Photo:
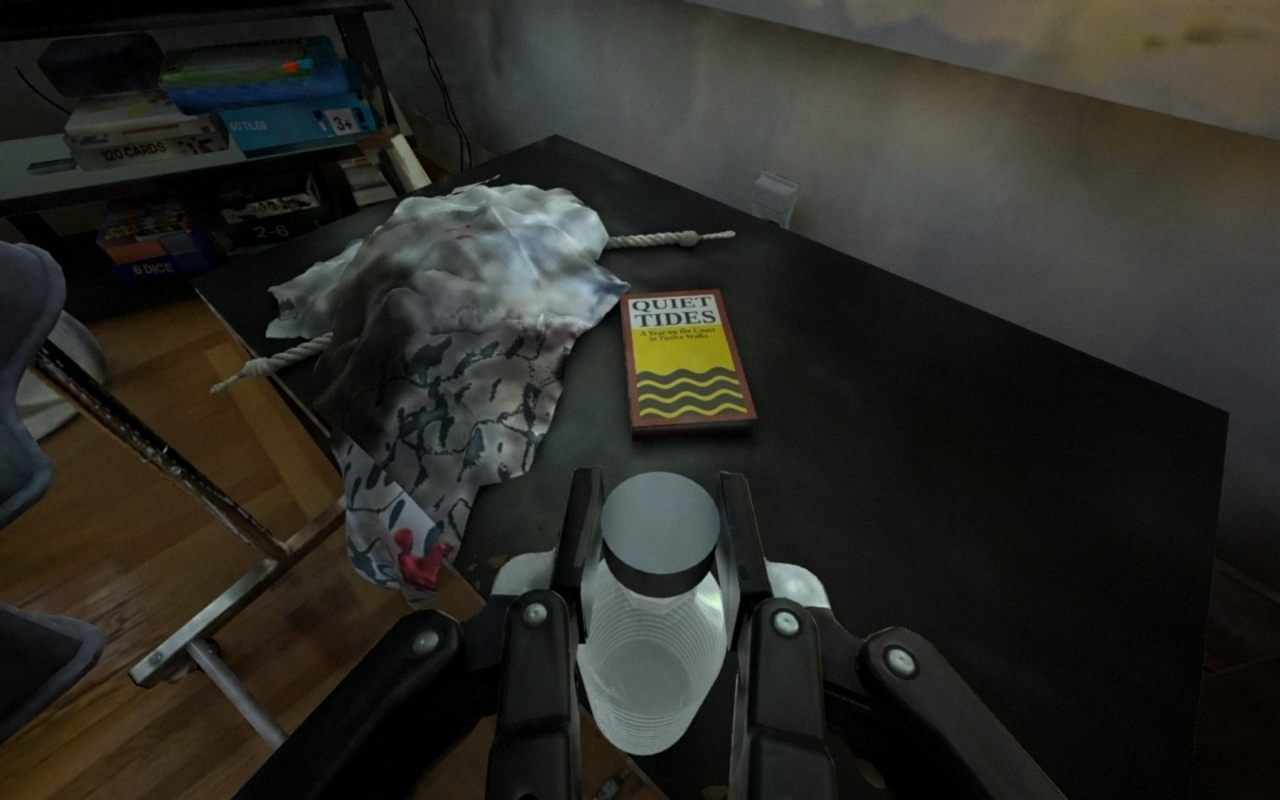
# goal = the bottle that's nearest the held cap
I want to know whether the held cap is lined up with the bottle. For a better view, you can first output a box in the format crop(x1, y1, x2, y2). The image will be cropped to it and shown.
crop(520, 460, 760, 700)
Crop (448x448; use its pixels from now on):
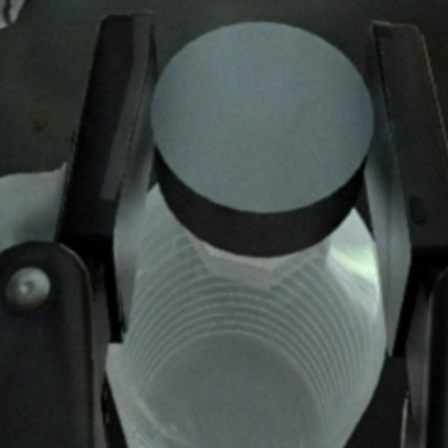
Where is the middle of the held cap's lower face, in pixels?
(259, 157)
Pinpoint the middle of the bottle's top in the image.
(256, 192)
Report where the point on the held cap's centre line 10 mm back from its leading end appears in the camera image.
(261, 117)
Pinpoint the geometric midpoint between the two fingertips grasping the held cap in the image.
(262, 61)
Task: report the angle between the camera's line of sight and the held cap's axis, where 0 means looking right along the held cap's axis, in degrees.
31
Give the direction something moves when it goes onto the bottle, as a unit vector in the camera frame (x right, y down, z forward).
[-0.02, 0.65, 0.76]
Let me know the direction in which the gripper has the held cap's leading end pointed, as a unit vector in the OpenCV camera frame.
[0.00, 0.73, 0.68]
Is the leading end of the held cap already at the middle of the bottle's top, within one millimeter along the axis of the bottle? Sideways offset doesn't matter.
No
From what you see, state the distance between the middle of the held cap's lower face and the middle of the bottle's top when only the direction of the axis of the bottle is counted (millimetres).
21.0
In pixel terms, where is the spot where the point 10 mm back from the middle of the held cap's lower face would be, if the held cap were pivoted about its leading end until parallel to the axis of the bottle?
(262, 124)
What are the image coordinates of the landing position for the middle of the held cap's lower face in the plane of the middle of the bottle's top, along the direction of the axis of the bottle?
(252, 214)
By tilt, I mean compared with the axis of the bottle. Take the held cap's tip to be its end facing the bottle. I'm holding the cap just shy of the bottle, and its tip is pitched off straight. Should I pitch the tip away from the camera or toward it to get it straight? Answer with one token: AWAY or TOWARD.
AWAY
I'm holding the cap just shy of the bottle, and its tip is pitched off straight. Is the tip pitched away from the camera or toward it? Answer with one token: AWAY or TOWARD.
TOWARD
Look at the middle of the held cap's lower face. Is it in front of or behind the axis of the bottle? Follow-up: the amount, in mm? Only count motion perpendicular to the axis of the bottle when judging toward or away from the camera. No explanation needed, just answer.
3.8 mm in front
